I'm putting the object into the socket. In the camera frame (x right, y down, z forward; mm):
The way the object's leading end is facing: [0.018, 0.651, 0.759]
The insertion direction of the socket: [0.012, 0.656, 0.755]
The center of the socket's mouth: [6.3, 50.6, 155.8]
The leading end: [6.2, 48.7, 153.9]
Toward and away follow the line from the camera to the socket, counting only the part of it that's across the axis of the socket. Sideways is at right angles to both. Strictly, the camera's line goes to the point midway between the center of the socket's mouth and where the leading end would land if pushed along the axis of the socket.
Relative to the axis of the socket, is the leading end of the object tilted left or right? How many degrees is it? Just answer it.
0°
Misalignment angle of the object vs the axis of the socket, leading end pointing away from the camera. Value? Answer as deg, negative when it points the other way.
0
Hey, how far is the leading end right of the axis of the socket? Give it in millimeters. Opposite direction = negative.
0
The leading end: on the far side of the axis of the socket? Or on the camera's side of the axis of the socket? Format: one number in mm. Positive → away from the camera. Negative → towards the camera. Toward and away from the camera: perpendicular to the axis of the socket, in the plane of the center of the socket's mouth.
0
